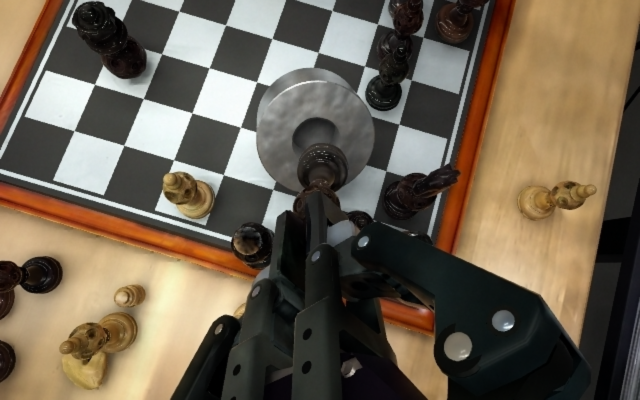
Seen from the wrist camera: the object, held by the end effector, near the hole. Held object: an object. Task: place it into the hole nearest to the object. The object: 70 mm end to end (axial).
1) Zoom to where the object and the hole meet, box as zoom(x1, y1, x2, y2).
zoom(250, 90, 380, 220)
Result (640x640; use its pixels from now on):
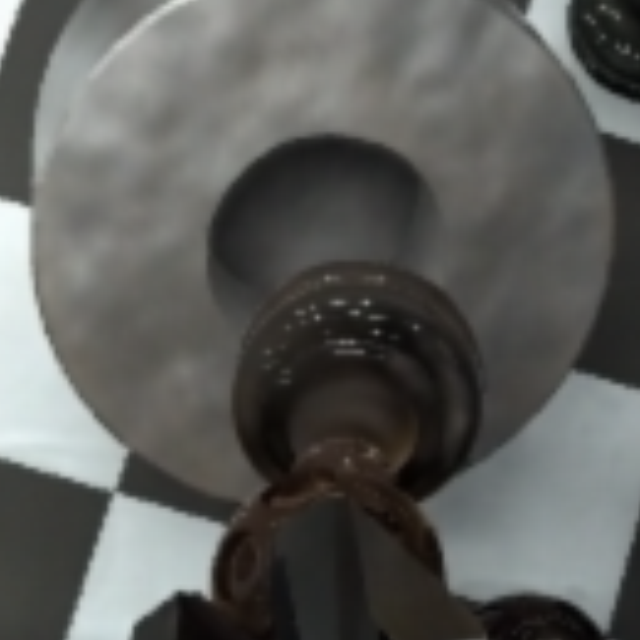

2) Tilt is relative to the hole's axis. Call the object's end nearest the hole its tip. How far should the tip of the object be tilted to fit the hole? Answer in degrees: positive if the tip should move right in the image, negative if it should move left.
-11°

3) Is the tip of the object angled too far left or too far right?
Too far right

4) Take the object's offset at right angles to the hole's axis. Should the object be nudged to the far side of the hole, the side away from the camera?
No

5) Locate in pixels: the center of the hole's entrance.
(328, 255)

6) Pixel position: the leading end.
(360, 374)

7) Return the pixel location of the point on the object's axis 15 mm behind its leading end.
(354, 436)

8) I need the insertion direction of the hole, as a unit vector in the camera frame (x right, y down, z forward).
[-0.13, -0.49, 0.86]

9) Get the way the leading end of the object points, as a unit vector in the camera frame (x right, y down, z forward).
[0.06, -0.51, 0.86]

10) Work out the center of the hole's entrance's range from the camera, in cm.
24.5 cm

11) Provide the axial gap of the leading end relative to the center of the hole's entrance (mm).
28.6 mm

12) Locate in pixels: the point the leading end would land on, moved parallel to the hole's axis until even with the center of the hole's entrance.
(330, 281)

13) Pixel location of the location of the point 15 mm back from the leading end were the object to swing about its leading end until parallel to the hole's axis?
(379, 432)
